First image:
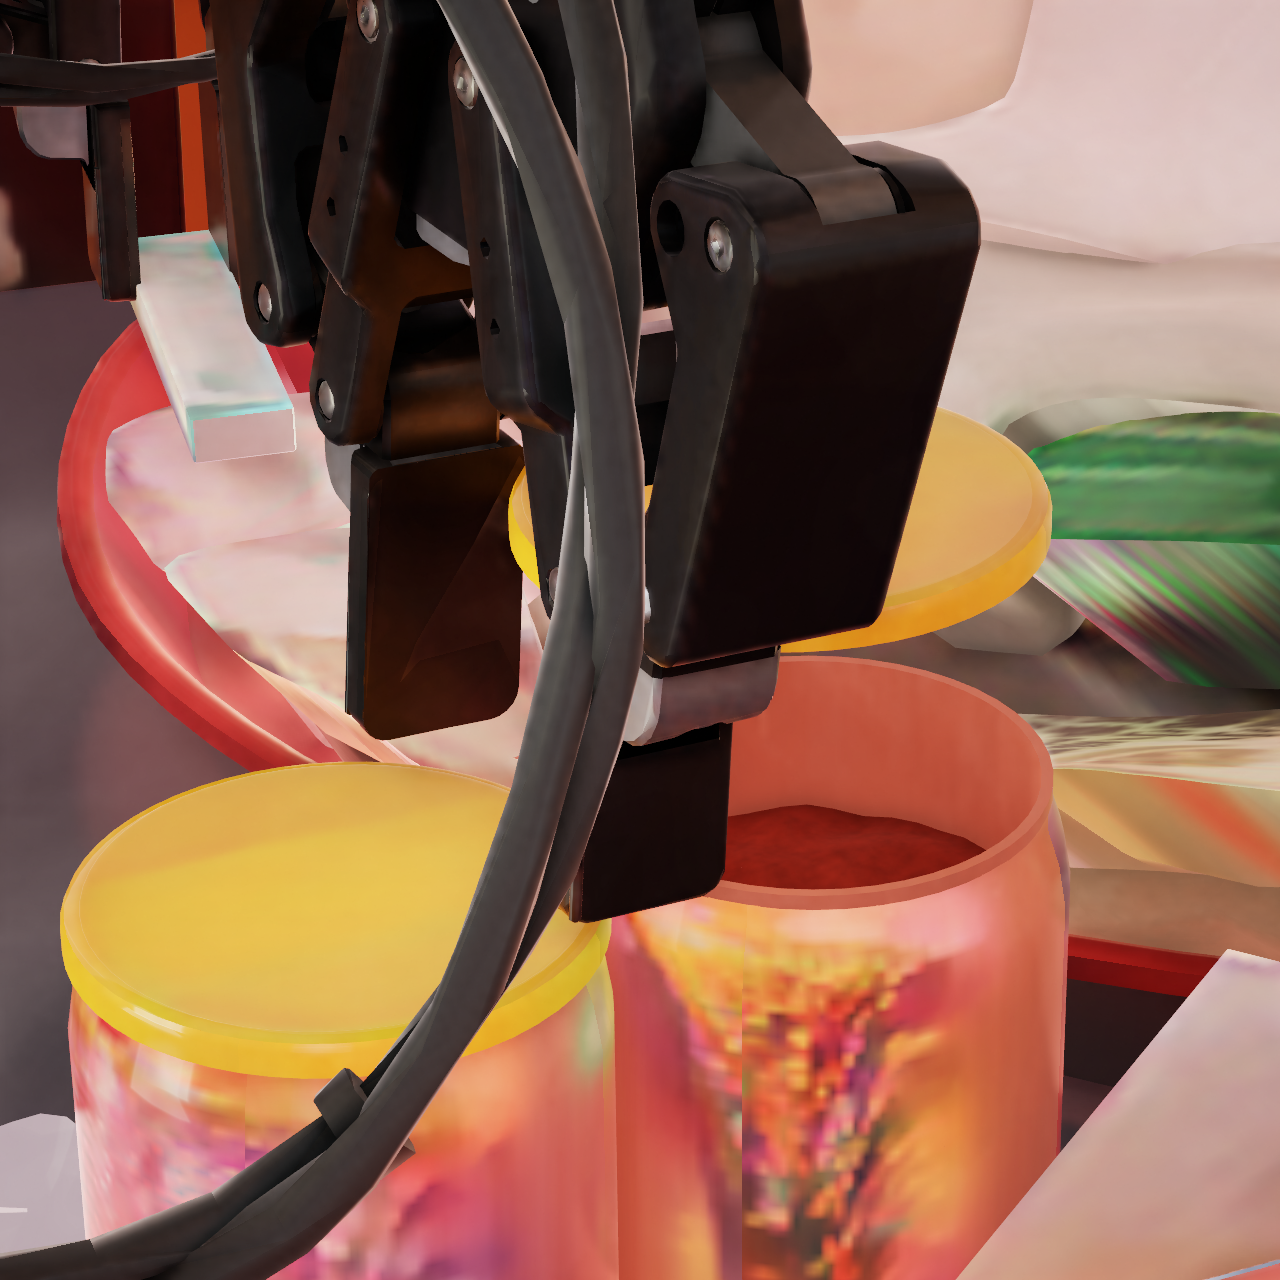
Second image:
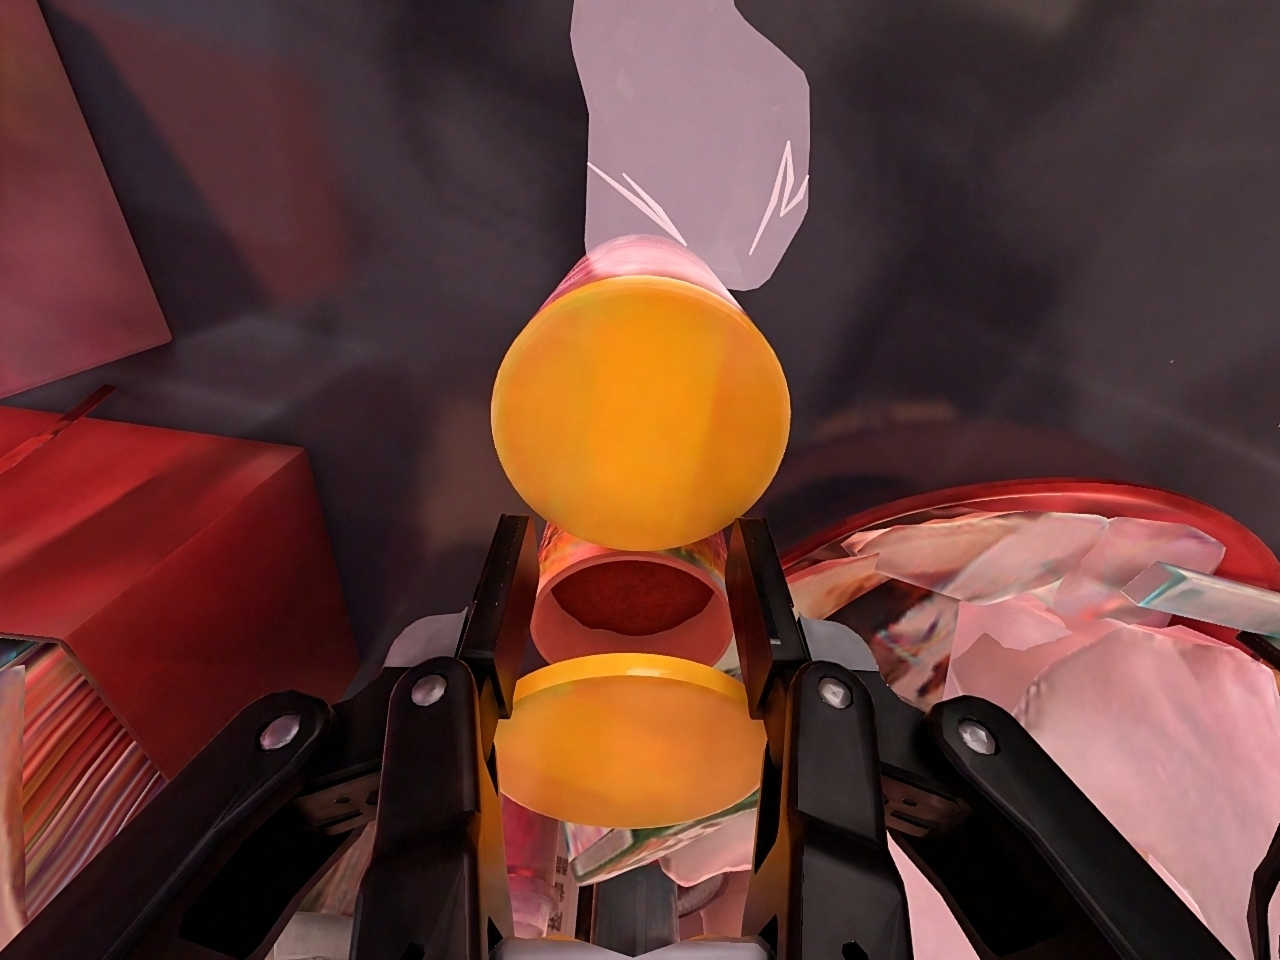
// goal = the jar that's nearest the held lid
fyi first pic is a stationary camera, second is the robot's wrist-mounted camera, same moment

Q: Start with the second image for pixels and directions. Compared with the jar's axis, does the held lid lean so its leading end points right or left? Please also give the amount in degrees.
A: left, 0.6°
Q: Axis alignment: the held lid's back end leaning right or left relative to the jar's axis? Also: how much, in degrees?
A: right, 0.6°
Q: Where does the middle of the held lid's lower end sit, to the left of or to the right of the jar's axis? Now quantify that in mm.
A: left, 0.3 mm
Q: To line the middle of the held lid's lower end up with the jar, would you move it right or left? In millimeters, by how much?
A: right, 0.3 mm
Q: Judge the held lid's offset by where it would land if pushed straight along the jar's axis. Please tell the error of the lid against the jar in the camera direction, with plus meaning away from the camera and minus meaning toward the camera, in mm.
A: -4.9 mm
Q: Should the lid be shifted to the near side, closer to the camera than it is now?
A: No
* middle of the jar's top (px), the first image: x=810, y=770
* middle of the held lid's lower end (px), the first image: x=779, y=526
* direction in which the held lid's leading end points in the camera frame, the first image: [0.02, 0.89, 0.46]
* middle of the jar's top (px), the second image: x=632, y=632
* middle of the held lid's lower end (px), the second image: x=628, y=744
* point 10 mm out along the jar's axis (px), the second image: x=631, y=661
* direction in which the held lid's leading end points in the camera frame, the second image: [-0.01, -0.54, 0.84]
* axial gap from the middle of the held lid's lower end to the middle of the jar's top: 35.9 mm
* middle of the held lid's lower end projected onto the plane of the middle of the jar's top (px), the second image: x=631, y=621
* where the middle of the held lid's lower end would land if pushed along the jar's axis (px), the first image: x=779, y=780
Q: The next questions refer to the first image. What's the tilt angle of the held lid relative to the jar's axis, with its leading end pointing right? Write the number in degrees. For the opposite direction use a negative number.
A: 0.2
